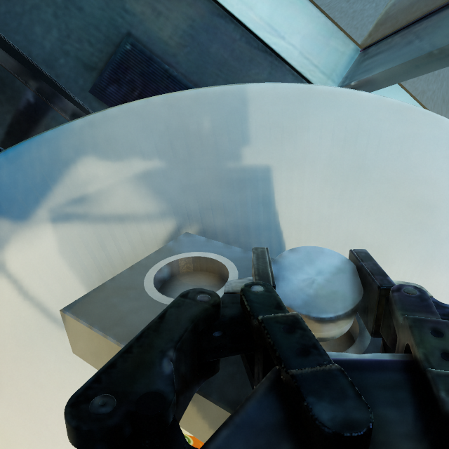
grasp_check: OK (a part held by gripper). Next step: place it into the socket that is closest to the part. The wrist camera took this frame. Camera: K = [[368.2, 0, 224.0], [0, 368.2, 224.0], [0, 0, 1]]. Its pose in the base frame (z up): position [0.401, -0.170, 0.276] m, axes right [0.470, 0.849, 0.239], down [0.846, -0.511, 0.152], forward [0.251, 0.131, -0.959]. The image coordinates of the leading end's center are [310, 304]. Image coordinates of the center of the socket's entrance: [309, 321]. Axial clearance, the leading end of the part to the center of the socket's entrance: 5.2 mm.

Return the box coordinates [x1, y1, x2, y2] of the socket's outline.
[263, 293, 359, 357]
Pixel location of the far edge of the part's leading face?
[313, 273]
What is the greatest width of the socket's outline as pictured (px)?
96 px
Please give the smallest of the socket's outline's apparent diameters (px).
63 px
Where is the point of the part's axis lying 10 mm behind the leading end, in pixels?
[312, 289]
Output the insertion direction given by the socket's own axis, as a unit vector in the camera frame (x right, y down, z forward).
[0.05, 0.89, 0.44]
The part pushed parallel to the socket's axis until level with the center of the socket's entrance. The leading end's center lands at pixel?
[309, 313]
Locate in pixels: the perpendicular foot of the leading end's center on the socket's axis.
[310, 312]
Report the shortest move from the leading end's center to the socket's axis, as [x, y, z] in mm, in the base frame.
[0.3, -2.8, 4.6]
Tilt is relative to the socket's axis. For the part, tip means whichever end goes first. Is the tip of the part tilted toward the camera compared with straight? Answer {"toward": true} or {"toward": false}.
{"toward": false}
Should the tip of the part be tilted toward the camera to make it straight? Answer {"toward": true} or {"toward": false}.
{"toward": true}
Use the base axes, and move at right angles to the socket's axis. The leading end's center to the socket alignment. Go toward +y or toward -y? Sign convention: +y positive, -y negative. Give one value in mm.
-2.8
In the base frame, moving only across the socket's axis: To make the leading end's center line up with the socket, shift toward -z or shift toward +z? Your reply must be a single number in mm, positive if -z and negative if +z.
-4.6
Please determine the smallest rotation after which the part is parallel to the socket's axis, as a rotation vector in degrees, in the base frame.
[-6, -12, -3]
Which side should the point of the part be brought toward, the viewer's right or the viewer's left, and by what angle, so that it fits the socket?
The viewer's right, 3.3°
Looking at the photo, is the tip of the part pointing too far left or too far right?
It's pointing too far left.
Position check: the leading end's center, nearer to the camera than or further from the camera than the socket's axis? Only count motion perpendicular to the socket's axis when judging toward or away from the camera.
Further
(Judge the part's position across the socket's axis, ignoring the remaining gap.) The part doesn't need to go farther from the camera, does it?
No, it doesn't.
